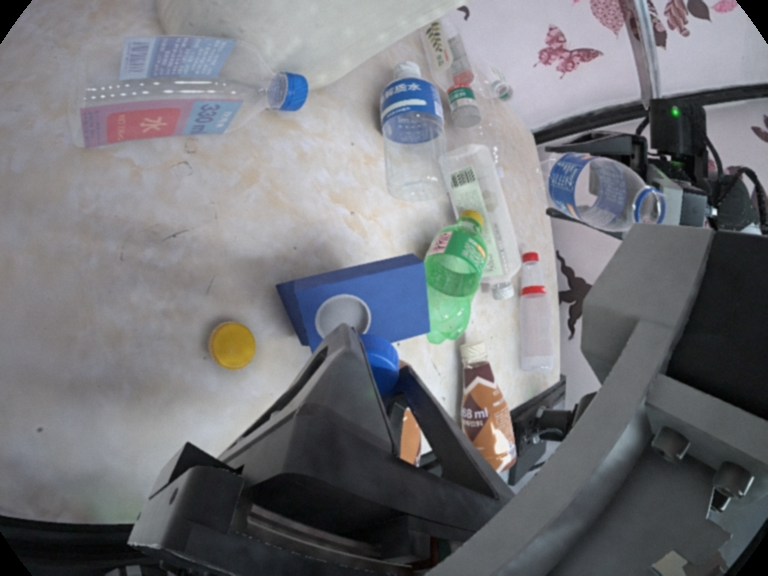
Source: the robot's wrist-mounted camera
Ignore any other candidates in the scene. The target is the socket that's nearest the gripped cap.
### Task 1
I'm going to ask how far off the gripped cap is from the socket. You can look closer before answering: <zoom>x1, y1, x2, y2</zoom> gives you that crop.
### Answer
<zoom>280, 260, 430, 410</zoom>
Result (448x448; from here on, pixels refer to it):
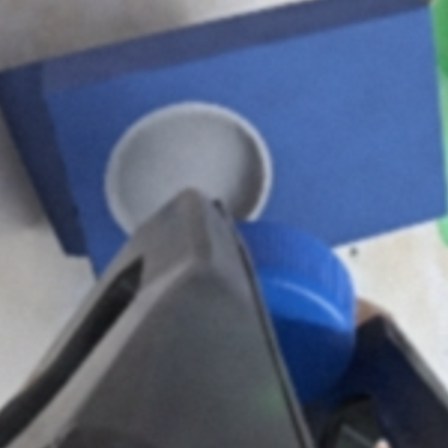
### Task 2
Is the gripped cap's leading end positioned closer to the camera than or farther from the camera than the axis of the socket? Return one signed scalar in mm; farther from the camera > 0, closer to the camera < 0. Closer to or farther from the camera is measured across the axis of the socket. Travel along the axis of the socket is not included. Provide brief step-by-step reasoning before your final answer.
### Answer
Leading end at [255, 298], socket at [189, 181]
Gap along the axis ≈ 48.0 mm
Pushed straight in, it lands at [203, 164]
Its miss has a component of 11.0 px closer to the camera
Scale that way ≈ 4.55 px/mm
Offset = 11.0 / 4.55 = 2.4 mm
Answer: -2.4
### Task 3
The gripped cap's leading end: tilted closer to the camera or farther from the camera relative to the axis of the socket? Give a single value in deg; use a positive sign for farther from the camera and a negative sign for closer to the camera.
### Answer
-3
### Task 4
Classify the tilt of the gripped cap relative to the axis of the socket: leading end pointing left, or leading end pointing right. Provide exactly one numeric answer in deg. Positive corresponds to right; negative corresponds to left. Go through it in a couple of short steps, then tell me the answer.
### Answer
Leading end at [255, 298]
10 mm back along its center line: [251, 344]
If it were straight, that would be at [271, 336]
The difference has a component of 20.7 px left
At about 7.05 px/mm, that's 20.7 / 7.05 = 2.9 mm
Its tail end leans asin(2.9 / 10) = 17° that way, so its leading end points right
Answer: 17
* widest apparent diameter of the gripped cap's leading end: 197 px
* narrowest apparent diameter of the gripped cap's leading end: 147 px
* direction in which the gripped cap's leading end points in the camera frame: [0.01, -0.47, 0.88]
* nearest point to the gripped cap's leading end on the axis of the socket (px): [236, 319]
